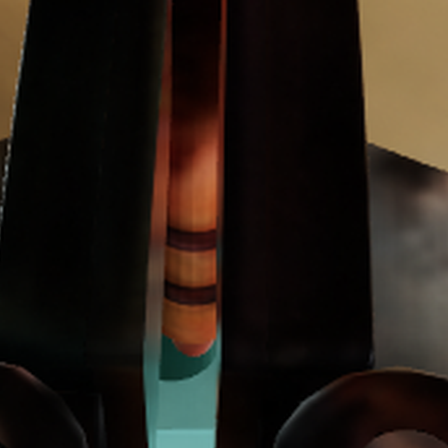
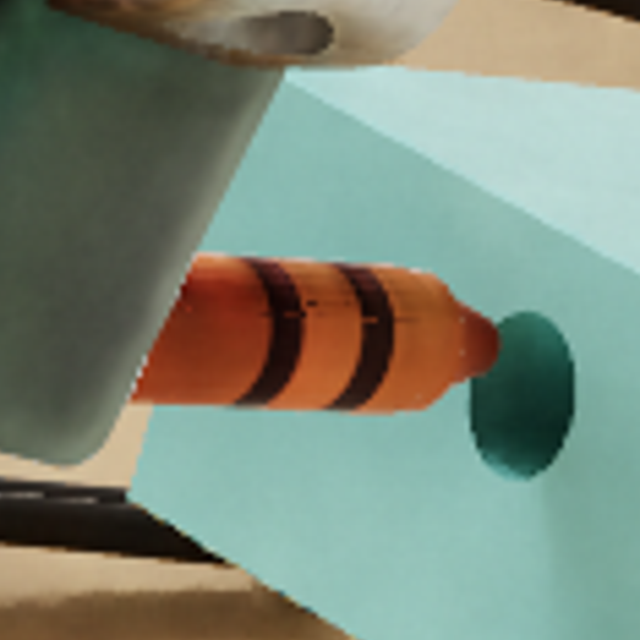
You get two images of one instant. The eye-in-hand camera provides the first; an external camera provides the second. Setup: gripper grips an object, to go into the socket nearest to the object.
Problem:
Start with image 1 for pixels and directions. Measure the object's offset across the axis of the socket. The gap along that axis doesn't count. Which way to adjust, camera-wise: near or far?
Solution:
Far.
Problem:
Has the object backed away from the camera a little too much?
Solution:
No
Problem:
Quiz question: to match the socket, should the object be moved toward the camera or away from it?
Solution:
Away from it
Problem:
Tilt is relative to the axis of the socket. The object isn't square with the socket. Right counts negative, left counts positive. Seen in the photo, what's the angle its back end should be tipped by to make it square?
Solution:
-3.5°
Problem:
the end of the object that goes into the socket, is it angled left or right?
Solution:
right
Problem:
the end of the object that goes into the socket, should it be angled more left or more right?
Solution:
left
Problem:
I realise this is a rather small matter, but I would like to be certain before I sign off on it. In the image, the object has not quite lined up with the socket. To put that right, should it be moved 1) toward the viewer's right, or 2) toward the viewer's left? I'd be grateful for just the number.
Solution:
2
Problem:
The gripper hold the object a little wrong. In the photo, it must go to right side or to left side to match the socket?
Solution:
Left side
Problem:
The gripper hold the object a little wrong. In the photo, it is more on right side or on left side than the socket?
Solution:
Right side
